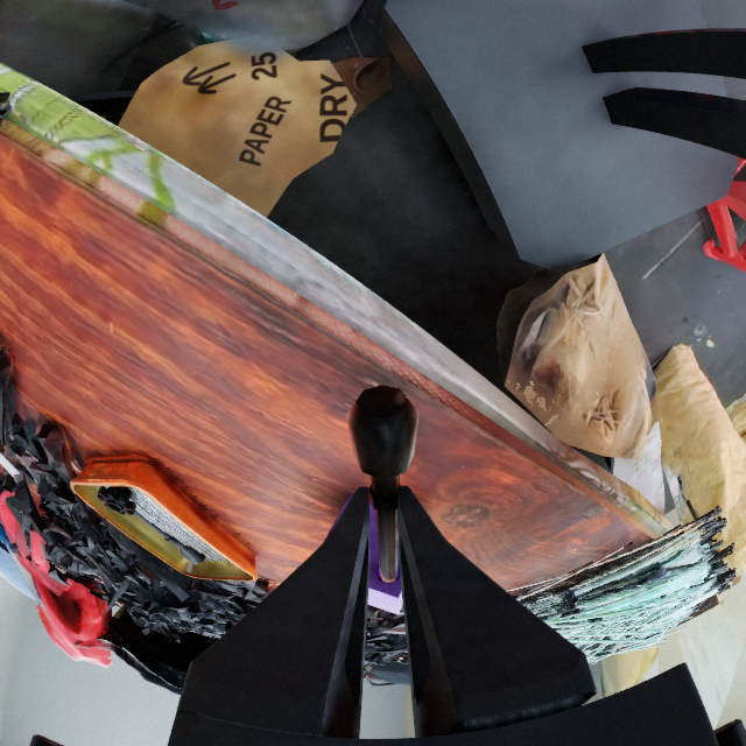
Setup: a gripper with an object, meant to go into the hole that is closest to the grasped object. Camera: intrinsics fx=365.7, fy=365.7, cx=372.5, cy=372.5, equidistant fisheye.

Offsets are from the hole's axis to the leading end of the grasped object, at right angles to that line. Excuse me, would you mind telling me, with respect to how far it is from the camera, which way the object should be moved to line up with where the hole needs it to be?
Farther from the camera
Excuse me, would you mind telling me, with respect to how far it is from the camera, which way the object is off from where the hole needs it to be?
Too near the camera
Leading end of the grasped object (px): [388, 575]
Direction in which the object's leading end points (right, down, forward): [0.05, 0.81, 0.58]
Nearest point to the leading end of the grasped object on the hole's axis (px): [388, 569]
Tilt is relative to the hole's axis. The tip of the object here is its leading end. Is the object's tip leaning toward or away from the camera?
It's leaning toward the camera.
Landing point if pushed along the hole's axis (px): [389, 577]
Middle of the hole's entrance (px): [388, 572]
